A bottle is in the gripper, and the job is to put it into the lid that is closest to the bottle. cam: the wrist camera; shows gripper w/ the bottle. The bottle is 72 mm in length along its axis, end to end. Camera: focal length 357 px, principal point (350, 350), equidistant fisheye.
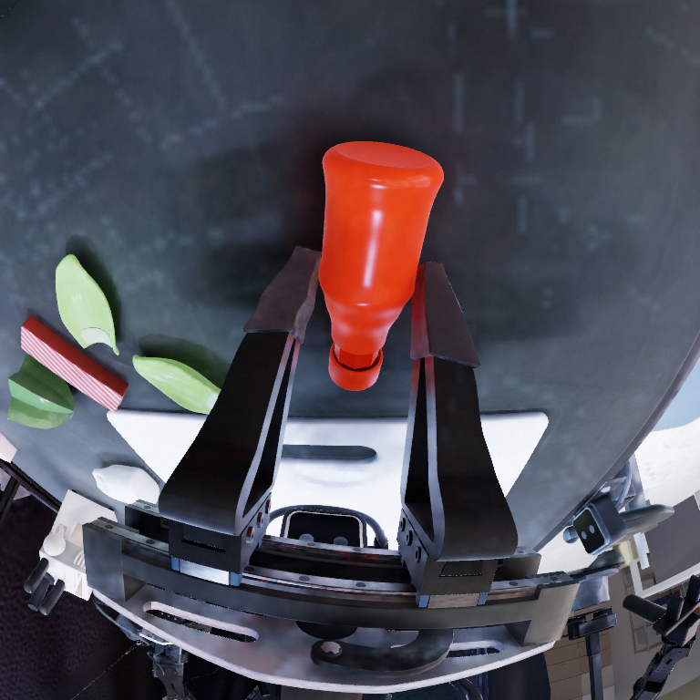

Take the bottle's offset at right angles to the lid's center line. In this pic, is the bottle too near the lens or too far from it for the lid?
Too near

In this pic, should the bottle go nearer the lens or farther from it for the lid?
Farther

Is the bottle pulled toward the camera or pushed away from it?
pulled

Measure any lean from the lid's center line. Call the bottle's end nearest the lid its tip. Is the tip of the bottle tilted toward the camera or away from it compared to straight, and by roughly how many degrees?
Toward the camera, 3°
